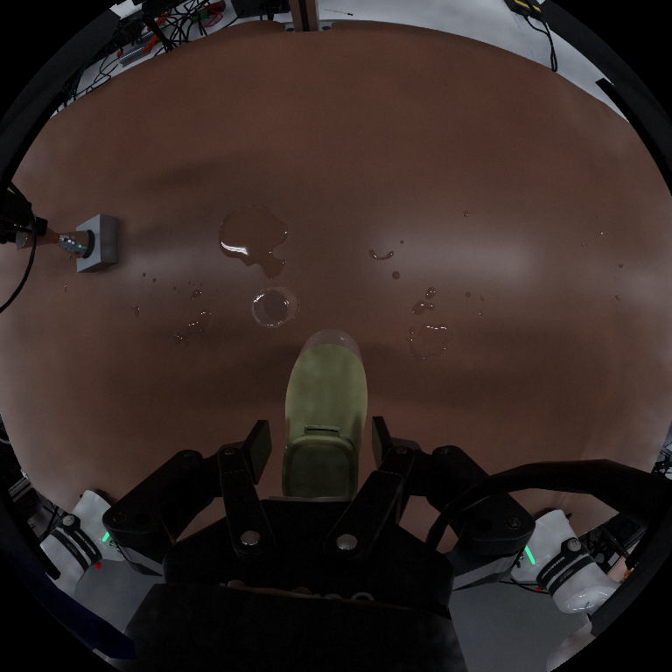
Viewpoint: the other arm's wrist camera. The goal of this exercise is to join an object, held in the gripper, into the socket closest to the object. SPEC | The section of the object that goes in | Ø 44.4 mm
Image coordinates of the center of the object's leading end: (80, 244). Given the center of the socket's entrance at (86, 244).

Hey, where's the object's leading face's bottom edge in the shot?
(77, 258)
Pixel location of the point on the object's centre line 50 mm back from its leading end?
(57, 238)
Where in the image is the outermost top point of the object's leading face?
(84, 230)
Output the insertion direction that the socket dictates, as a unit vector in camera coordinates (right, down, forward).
[0.01, -0.18, 0.98]
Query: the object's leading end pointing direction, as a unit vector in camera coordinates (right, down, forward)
[0.00, -0.08, 1.00]
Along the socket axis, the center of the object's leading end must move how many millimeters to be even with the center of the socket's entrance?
10.0 mm
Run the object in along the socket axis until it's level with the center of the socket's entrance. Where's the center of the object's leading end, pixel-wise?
(85, 244)
